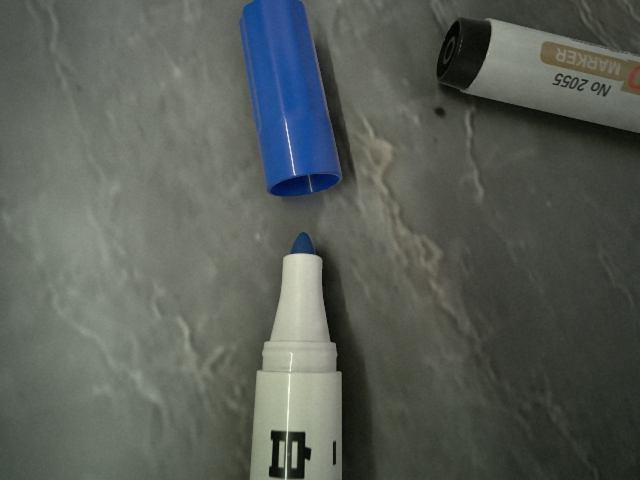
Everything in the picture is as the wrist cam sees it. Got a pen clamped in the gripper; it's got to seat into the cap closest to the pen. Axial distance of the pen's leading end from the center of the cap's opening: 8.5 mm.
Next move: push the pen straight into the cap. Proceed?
Not yet. Swing the pen's tail end 11° right and 11° away from the camera, pivoting on its leading end. Then slide it straight in.

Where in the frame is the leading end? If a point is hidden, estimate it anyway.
(303, 232)

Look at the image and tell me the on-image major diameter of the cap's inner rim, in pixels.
67 px

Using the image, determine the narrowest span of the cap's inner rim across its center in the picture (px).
18 px

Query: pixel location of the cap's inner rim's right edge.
(337, 179)

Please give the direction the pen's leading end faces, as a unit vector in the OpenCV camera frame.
[0.02, -0.95, 0.30]

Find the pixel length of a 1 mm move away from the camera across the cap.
1.5

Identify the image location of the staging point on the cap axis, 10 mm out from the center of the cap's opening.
(314, 238)

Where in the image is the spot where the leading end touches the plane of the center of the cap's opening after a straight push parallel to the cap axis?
(295, 187)
